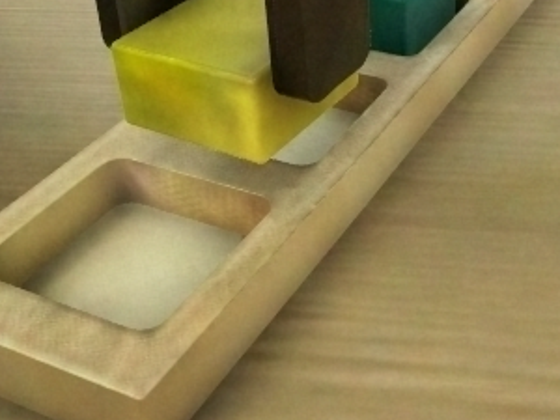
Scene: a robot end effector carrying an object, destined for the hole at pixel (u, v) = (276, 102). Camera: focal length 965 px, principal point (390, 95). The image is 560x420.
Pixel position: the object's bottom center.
(245, 104)
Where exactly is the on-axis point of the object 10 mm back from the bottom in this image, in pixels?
(239, 57)
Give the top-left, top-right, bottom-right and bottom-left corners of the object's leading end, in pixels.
(123, 124), (231, 52), (361, 85), (263, 168)
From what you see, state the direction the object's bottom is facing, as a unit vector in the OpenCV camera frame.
[0.04, 0.87, 0.49]
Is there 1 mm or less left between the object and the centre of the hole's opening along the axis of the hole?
No
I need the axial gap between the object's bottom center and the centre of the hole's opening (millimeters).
16
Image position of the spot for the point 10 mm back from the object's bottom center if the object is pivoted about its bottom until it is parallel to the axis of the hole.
(240, 57)
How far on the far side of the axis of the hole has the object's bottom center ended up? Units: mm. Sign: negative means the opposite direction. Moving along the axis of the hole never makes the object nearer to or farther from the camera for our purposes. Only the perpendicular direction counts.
-27
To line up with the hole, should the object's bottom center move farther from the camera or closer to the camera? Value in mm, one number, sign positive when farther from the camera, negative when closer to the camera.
27
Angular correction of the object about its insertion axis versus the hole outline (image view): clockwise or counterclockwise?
counterclockwise
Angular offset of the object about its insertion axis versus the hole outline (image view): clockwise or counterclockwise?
clockwise
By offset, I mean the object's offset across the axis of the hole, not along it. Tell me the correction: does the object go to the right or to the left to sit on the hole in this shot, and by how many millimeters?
To the right, 6 millimeters
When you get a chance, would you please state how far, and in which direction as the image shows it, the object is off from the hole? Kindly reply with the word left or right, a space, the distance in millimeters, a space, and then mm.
left 6 mm
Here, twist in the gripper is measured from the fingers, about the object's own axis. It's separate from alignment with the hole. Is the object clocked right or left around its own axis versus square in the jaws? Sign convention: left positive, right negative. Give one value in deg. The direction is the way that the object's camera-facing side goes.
0
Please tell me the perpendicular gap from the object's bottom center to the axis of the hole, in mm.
28
